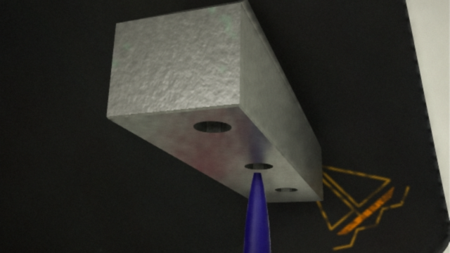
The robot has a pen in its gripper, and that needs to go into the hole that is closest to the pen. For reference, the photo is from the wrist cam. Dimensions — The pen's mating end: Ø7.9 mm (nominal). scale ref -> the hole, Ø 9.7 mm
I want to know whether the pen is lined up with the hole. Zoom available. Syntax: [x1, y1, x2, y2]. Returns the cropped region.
[170, 113, 310, 253]
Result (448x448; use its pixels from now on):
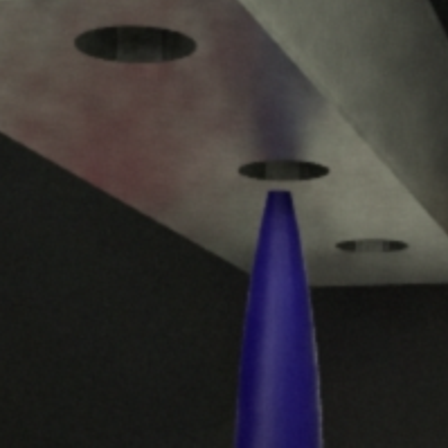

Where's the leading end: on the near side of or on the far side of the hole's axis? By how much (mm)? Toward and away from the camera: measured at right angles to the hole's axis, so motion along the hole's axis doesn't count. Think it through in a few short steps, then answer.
Leading end at [279, 190], hole at [283, 171]
Gap along the axis ≈ 1.4 mm
Pushed straight in, it lands at [279, 178]
Its miss has a component of 7.5 px to the far side
Scale that way ≈ 2.09 px/mm
Offset = 7.5 / 2.09 = 3.6 mm
Answer: 3.6 mm to the far side

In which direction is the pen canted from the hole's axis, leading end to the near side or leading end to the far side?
near side

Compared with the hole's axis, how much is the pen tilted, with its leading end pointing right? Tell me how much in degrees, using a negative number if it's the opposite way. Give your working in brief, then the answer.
Leading end at [279, 190]
20 mm back along its center line: [278, 380]
If it were straight, that would be at [279, 380]
The difference has a component of 0.6 px left
At about 9.58 px/mm, that's 0.6 / 9.58 = 0.1 mm
Its back end leans asin(0.1 / 20) = 0° that way
Answer: 0

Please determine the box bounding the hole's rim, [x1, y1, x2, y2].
[237, 160, 329, 181]

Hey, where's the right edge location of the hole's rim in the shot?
[330, 171]

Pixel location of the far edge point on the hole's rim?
[283, 181]

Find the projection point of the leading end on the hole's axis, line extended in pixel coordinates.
[283, 183]
